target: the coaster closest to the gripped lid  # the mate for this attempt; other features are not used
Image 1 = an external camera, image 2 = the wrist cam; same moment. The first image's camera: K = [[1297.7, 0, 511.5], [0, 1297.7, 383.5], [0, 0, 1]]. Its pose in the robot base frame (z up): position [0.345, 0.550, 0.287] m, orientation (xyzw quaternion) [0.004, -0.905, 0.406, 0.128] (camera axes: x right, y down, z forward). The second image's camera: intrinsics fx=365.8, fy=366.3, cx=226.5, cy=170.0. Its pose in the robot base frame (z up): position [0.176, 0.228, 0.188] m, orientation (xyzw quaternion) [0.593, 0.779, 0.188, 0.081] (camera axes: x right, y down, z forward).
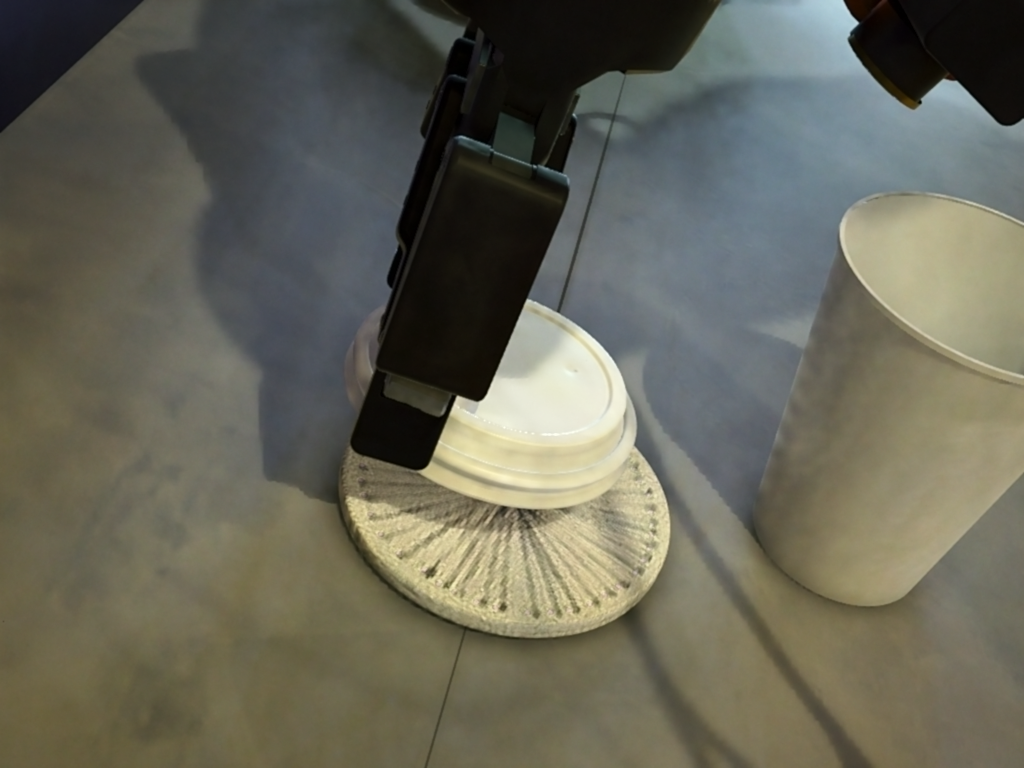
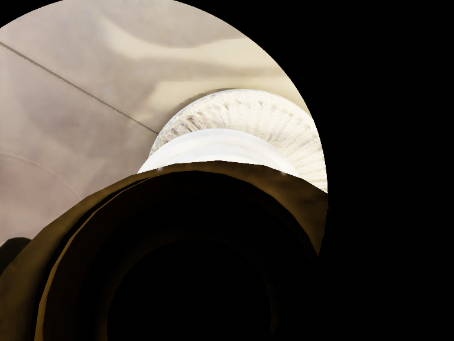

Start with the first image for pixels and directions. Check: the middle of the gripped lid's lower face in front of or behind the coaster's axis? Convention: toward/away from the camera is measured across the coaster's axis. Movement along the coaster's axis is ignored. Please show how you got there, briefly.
The first image: leading end at (489, 403), coaster at (509, 487)
The second image: leading end at (218, 219), coaster at (241, 186)
Let g be the gap along the axis, d the offset away from the first image's camera, and s the offset to the right in the first image
s ≈ -13.6 mm
In the first image it looks 22.1 mm out along the axis: 0.72 g + 0.69 d + 0.02 s = 22.1
In the second image it looks 12.3 mm out along the axis: 0.45 g - 0.69 d - 0.57 s = 12.3
Solving: g = 23.0 mm, d = 8.4 mm
=> Behind
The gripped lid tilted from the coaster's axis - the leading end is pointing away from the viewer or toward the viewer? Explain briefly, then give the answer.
Leading end at (489, 403)
10 mm back along its center line: (500, 377)
If it were straight, that would be at (497, 379)
The difference has a component of 2.3 px away from the viewer
At about 2.14 px/mm, that's 2.3 / 2.14 = 1.1 mm
Its rear end leans asin(1.1 / 10) = 6° that way, so its leading end points toward the viewer
=> Toward
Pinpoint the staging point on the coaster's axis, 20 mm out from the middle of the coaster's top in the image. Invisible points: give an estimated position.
(525, 441)
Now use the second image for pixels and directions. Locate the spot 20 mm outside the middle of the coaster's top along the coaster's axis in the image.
(246, 203)
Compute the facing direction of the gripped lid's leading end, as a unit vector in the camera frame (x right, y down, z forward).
[-0.05, -0.27, 0.96]
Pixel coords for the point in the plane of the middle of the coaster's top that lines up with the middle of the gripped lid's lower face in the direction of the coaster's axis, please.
(215, 198)
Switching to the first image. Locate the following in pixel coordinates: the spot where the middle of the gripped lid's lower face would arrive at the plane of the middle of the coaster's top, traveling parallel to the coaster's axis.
(473, 456)
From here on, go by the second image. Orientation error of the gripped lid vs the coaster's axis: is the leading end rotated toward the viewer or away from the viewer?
Away
